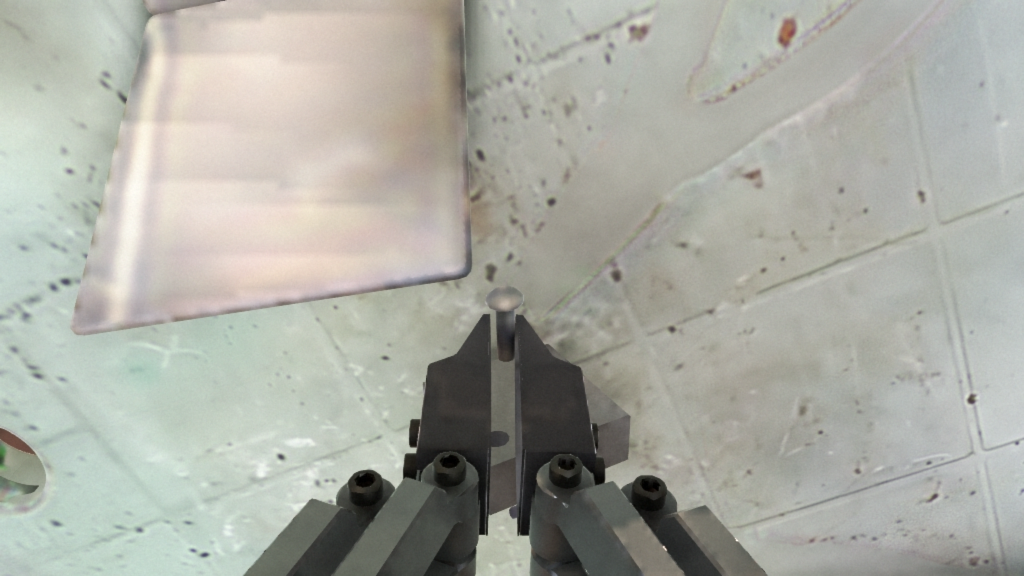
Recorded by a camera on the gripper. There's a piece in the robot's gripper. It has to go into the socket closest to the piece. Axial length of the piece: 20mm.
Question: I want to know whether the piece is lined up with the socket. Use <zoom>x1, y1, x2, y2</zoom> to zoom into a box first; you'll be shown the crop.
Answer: <zoom>370, 210, 650, 490</zoom>
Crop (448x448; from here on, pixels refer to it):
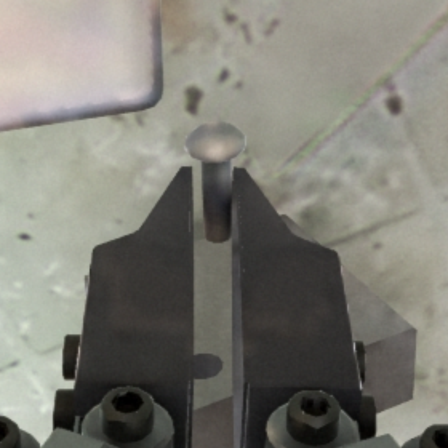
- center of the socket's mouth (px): x=202, y=366
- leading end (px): x=218, y=234
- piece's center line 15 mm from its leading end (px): x=216, y=158
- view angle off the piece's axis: 49 degrees
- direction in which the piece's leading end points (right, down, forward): [0.02, 0.81, 0.58]
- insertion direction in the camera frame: [0.03, 0.89, 0.45]
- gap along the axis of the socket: 27.4 mm
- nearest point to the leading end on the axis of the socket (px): x=195, y=229
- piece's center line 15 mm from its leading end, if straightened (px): x=215, y=150
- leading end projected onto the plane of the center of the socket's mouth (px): x=223, y=371

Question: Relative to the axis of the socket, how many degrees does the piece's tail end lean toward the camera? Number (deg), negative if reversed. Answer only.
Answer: +9

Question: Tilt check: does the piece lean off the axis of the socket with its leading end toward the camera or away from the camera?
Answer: away

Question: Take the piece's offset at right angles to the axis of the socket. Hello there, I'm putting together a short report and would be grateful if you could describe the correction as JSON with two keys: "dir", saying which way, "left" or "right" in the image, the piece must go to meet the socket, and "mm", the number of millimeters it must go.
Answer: {"dir": "left", "mm": 3.6}

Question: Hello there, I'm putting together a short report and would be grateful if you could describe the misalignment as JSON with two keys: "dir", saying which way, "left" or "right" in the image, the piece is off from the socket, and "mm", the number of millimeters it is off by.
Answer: {"dir": "right", "mm": 3.6}

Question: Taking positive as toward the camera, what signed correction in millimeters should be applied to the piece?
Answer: -1.6 mm

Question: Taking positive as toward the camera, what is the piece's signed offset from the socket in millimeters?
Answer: +1.6 mm
